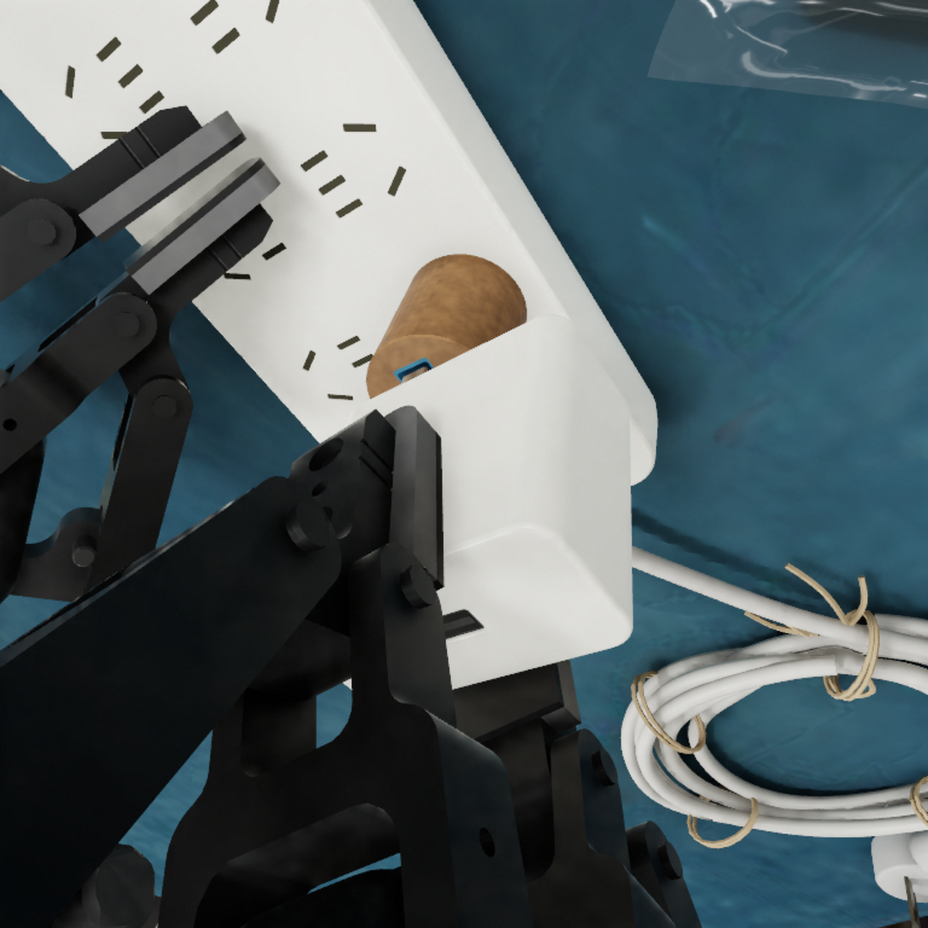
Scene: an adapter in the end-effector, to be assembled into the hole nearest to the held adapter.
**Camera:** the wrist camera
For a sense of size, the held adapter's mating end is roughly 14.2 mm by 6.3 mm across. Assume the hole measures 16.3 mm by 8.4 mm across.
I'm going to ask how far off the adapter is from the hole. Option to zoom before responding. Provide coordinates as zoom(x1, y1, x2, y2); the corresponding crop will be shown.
zoom(390, 330, 540, 480)
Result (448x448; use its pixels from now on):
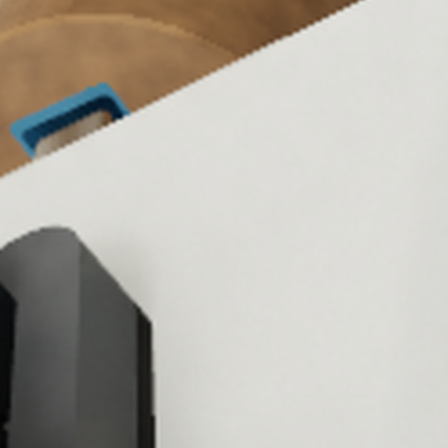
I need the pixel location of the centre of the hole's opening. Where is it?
(126, 194)
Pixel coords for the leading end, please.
(129, 192)
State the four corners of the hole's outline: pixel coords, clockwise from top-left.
(18, 133), (108, 92), (232, 255), (143, 290)
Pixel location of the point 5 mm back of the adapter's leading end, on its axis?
(117, 236)
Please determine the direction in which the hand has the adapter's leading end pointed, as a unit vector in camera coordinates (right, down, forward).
[0.14, -0.68, 0.72]
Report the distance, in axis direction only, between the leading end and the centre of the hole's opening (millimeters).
5 mm
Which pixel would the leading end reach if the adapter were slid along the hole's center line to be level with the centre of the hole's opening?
(143, 155)
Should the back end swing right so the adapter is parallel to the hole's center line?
no
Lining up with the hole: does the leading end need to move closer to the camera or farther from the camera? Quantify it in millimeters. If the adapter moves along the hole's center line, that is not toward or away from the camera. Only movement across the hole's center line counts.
farther, 4 mm
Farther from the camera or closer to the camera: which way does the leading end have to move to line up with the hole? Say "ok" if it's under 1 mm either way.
farther
